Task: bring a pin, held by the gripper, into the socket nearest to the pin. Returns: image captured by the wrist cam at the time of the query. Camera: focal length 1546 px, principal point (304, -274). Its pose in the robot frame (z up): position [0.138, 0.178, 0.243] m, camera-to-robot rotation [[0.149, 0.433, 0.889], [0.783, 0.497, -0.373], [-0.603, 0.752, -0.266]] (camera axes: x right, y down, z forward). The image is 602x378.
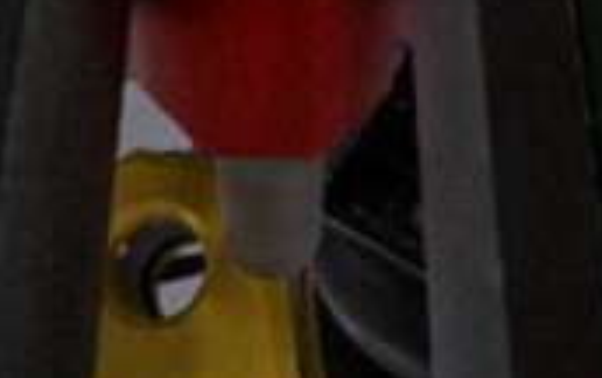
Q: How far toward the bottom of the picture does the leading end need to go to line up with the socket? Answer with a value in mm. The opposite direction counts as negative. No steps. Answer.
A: 0.6
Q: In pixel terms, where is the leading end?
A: (272, 246)
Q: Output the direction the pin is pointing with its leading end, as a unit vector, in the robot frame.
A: [0.96, 0.02, 0.28]
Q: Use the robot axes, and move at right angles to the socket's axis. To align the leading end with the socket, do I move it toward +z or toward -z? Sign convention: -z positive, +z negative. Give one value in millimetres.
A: -5.3
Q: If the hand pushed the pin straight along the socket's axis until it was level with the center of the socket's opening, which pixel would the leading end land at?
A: (278, 252)
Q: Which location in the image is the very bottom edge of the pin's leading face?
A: (271, 289)
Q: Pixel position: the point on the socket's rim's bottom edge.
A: (151, 319)
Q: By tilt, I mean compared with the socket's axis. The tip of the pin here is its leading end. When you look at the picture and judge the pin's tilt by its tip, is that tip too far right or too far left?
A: The tip is too far left.
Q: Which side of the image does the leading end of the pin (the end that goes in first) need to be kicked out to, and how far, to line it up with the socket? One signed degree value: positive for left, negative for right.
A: -8°
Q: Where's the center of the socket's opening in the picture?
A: (153, 264)
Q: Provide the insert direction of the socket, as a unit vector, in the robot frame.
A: [1.00, 0.00, 0.02]
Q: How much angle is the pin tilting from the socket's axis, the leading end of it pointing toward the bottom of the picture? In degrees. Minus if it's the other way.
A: 12
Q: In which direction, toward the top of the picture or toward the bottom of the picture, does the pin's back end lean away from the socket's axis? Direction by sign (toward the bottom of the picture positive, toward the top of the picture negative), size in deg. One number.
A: -12
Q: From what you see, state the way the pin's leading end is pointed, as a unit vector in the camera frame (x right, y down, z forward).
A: [-0.01, 0.64, 0.77]
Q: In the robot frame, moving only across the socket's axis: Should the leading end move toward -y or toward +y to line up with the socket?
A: -y
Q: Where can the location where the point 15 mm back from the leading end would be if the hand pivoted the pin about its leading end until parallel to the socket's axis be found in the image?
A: (228, 202)
